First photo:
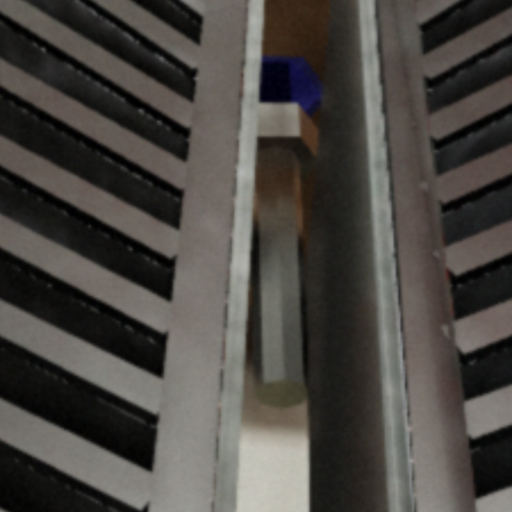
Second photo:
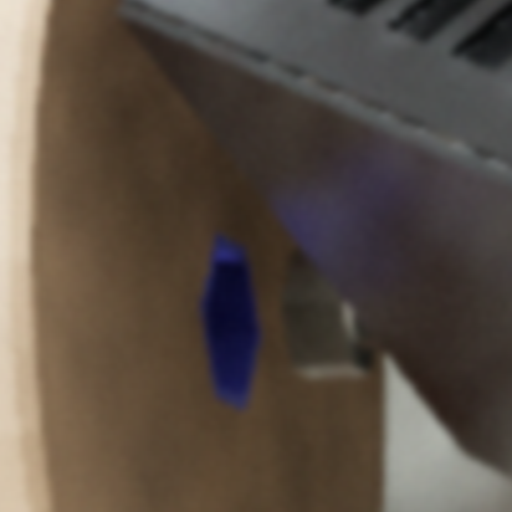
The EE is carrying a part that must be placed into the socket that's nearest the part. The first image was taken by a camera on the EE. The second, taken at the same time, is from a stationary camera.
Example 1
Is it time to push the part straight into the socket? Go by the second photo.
Yes. It's lined up and straight, so push it straight in.
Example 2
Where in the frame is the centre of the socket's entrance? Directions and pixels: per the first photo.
[267, 94]
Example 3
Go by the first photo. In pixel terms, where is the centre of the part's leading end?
[272, 129]
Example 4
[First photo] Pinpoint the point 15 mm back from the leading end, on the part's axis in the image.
[281, 359]
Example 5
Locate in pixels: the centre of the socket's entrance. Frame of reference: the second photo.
[231, 322]
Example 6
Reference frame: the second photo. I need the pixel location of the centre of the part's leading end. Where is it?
[300, 313]
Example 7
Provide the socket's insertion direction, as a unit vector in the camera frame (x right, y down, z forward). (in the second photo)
[-0.96, 0.05, 0.28]
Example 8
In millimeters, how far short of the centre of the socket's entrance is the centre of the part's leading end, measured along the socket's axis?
3 mm
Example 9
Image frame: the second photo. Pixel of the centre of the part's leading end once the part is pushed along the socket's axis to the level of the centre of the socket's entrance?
[232, 317]
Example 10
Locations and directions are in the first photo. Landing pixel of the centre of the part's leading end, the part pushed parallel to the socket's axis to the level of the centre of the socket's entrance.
[271, 93]
